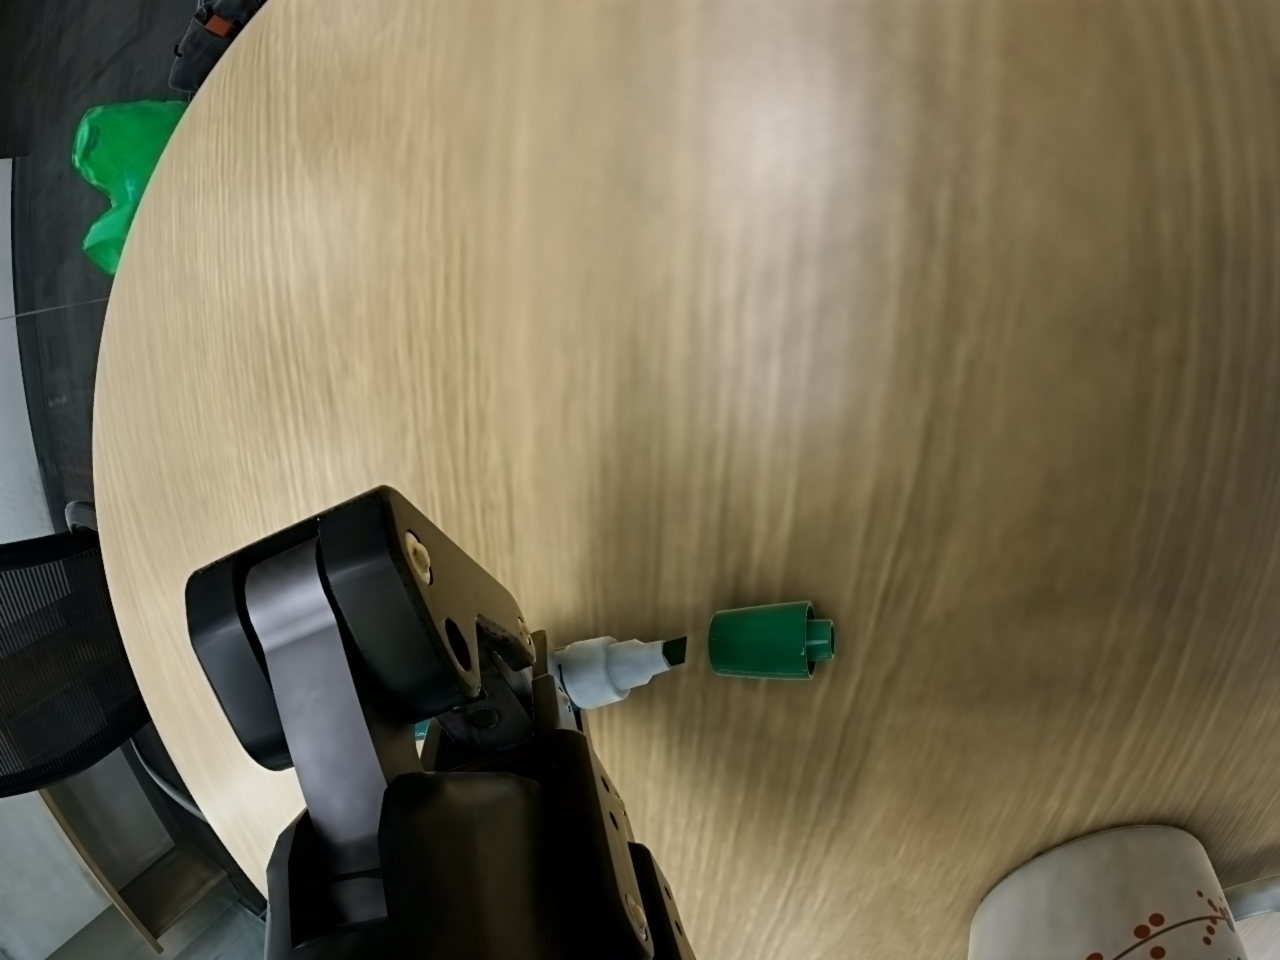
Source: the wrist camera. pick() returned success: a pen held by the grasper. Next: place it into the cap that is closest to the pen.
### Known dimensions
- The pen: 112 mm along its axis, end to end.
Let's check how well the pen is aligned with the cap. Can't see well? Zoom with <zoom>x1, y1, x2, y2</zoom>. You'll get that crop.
<zoom>570, 530, 750, 710</zoom>
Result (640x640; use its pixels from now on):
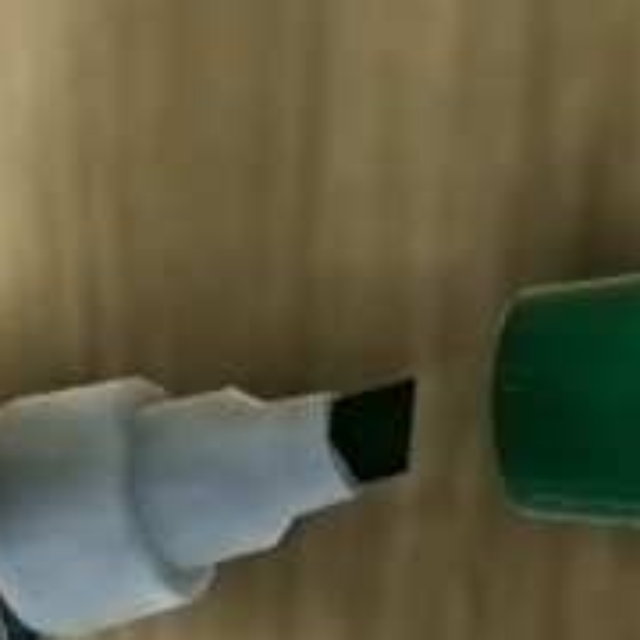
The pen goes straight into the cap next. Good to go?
Not yet. Swing the pen's tail end 14 deg toward the top of the picture and 3 deg further from the camera, pivoting on its leading end. Shift the pen 9 mm further from the camera. Then slide it straight in.
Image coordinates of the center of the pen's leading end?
(423, 410)
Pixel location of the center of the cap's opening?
(524, 402)
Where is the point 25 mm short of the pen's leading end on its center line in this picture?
(87, 496)
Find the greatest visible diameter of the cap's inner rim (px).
195 px
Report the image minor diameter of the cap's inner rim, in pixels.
58 px
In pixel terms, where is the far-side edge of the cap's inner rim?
(553, 401)
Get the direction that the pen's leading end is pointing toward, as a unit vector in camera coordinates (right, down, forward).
[0.91, -0.32, -0.27]
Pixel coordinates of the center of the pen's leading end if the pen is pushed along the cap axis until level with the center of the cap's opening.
(485, 409)
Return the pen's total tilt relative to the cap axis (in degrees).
15 deg
